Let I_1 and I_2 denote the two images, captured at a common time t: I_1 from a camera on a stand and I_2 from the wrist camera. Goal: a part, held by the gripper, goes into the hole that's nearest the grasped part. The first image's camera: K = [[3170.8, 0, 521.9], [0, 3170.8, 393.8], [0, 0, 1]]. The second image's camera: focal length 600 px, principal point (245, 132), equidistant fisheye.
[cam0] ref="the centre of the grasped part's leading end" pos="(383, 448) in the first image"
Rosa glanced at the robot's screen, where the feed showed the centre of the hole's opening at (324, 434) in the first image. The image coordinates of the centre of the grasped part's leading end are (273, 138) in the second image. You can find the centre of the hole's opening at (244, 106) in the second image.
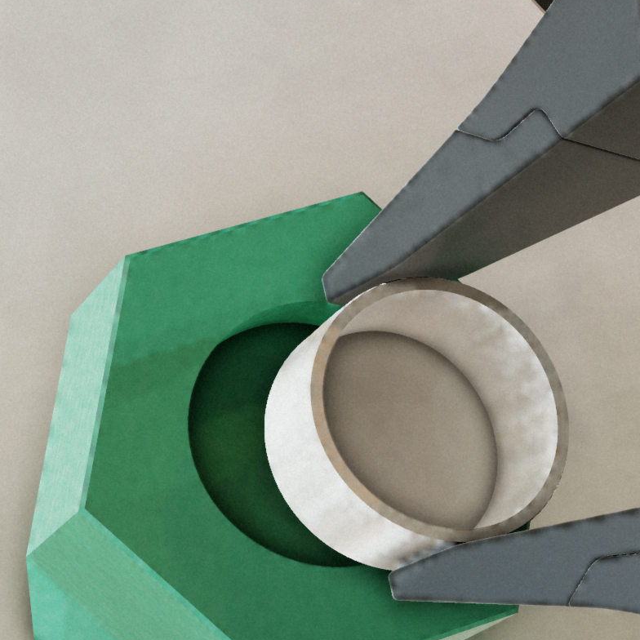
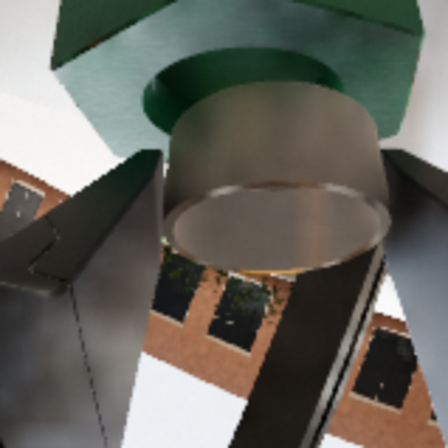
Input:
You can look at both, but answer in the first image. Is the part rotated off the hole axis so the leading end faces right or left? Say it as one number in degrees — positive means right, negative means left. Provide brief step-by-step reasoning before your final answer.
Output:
Leading end at (383, 448)
10 mm back along its center line: (413, 428)
If it were straight, that would be at (407, 431)
The difference has a component of 6.6 px right
At about 6.77 px/mm, that's 6.6 / 6.77 = 1.0 mm
Its back end leans asin(1.0 / 10) = 6° that way, so its leading end points left
Answer: -6
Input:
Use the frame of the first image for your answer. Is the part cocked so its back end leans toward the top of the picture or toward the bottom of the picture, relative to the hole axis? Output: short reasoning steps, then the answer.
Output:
Leading end at (383, 448)
10 mm back along its center line: (413, 428)
If it were straight, that would be at (407, 431)
The difference has a component of 3.8 px toward the top of the picture
At about 6.92 px/mm, that's 3.8 / 6.92 = 0.5 mm
Its back end leans asin(0.5 / 10) = 3° that way, so its leading end points toward the bottom of the picture
Answer: Up
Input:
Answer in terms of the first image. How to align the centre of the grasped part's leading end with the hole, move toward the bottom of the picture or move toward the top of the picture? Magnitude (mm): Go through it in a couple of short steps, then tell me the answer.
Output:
Leading end at (383, 448), hole at (324, 434)
Gap along the axis ≈ 9.4 mm
Pushed straight in, it lands at (361, 463)
Its miss has a component of 25.3 px toward the bottom of the picture
Scale that way ≈ 6.68 px/mm
Offset = 25.3 / 6.68 = 3.8 mm
Answer: Up, 3.8 mm
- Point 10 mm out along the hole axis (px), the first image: (347, 418)
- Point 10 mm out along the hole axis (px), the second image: (245, 152)
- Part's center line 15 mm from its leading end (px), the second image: (276, 212)
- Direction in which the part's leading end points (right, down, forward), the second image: [0.00, -0.84, 0.54]
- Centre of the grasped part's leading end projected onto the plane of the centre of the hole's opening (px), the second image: (271, 94)
